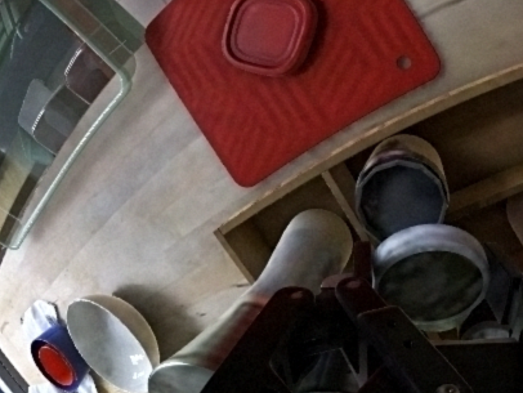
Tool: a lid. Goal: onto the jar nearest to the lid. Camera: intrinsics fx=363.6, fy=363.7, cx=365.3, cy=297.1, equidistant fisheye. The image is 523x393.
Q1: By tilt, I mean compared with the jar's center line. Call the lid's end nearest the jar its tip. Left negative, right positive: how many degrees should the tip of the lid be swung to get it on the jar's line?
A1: 6°
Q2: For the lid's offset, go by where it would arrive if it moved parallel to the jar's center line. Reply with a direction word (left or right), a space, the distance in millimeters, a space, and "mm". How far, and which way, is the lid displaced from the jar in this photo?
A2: right 14.5 mm
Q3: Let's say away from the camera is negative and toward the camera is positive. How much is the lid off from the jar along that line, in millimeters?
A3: -17.0 mm
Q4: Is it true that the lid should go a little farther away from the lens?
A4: No
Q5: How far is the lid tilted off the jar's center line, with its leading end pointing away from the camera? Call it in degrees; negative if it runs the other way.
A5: -18
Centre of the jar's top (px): [400, 207]
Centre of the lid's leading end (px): [427, 269]
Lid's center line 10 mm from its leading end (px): [430, 286]
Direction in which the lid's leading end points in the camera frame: [0.01, -0.77, 0.64]
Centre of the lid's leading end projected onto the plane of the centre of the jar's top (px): [426, 238]
